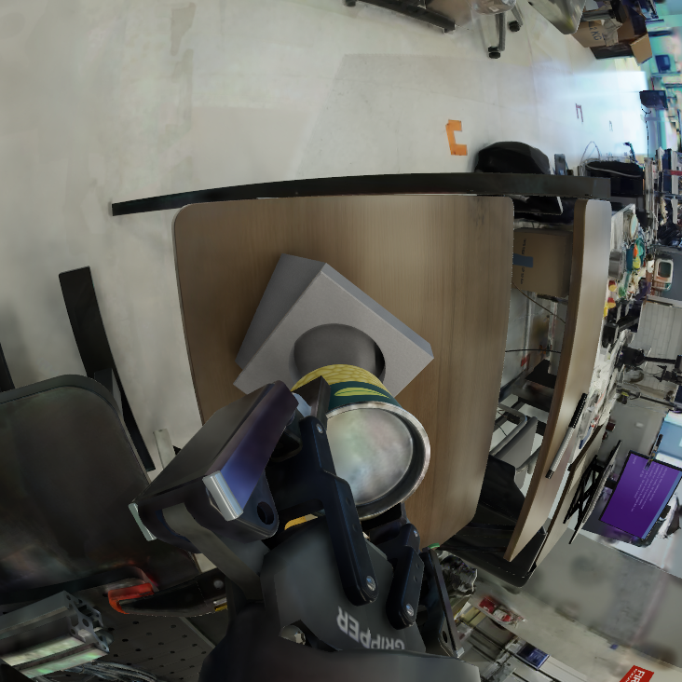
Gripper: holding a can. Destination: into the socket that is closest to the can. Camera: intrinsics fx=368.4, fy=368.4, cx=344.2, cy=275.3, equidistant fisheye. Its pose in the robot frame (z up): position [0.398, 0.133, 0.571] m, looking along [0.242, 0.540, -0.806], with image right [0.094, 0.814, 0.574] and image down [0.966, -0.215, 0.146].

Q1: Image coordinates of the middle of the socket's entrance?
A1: [336, 368]
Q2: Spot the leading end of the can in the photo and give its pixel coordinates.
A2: [337, 415]
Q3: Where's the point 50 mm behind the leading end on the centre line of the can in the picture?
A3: [357, 462]
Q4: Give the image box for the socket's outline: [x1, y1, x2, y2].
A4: [288, 323, 385, 408]
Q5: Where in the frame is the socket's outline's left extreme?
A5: [288, 358]
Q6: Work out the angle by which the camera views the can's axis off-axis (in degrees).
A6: 28 deg
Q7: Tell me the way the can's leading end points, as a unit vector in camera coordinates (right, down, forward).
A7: [-0.20, -0.08, 0.98]
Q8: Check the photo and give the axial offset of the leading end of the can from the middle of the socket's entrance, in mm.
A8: 37.2 mm
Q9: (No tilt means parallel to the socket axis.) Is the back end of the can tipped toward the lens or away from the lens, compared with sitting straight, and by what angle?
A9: Toward the lens, 13°
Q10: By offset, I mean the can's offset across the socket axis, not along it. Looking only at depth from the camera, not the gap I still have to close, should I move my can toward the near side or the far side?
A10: Toward the near side.
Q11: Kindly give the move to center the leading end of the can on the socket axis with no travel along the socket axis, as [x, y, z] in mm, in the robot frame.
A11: [-10.7, -2.8, -2.4]
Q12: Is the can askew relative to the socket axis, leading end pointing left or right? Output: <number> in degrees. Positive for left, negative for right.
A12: +15
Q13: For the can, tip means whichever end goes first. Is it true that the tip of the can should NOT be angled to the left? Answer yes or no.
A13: yes
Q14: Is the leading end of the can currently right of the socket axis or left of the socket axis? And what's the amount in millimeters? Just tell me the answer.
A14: right, 6.5 mm
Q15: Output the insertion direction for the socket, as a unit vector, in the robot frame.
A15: [0.00, 0.65, -0.76]
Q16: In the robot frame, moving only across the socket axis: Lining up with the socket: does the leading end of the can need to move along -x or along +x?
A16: -x
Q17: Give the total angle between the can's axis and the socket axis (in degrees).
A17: 19 deg
